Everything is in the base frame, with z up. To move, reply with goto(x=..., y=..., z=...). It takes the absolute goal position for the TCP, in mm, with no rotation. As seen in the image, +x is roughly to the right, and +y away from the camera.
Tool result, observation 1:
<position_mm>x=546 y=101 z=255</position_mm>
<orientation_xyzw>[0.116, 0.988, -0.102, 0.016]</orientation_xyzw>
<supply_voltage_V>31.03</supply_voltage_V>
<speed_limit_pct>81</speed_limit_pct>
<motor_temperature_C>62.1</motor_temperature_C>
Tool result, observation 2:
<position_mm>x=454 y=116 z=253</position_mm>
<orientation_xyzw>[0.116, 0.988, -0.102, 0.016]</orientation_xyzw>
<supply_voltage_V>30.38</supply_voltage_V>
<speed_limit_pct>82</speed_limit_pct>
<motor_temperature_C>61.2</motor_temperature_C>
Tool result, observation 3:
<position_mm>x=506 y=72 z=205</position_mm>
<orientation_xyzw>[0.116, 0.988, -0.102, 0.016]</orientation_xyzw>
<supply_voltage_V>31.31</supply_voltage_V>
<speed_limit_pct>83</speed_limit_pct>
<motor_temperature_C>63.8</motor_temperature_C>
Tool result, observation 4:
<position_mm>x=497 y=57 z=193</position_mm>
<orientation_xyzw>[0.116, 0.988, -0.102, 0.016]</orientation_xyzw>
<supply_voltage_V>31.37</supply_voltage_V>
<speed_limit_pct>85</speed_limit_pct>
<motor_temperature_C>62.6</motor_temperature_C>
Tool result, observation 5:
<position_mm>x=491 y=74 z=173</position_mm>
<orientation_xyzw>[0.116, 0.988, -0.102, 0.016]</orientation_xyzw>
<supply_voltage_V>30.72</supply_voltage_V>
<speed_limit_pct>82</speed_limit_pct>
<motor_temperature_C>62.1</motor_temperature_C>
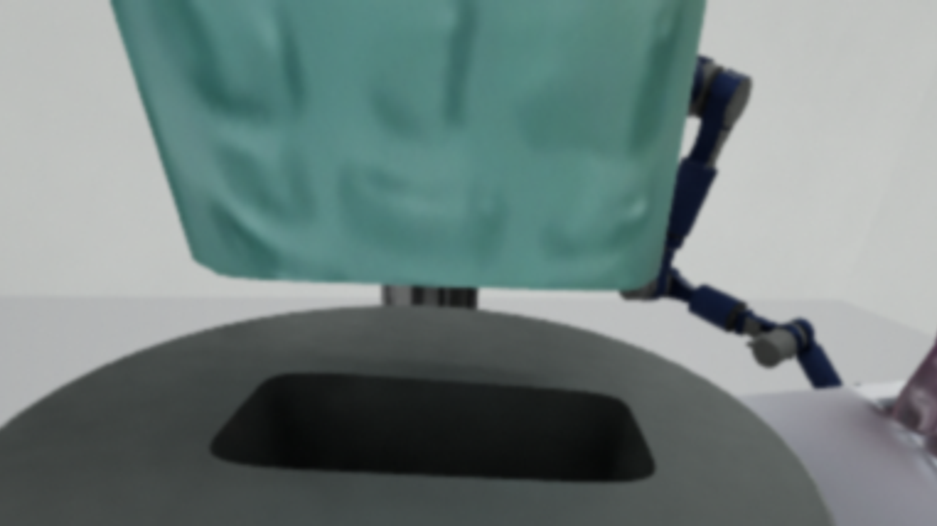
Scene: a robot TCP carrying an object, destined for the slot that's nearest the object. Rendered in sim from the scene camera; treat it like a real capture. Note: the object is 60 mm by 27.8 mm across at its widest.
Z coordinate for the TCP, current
173

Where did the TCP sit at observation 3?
x=506 y=72 z=205

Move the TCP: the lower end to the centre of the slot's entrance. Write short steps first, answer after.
Now at x=491 y=74 z=173
Move by x=2 y=-10 z=-22
x: 491 + 2 = 493
y: 74 - 10 = 64
z: 173 - 22 = 151
=> goto(x=493, y=64, z=151)

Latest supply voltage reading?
30.72 V
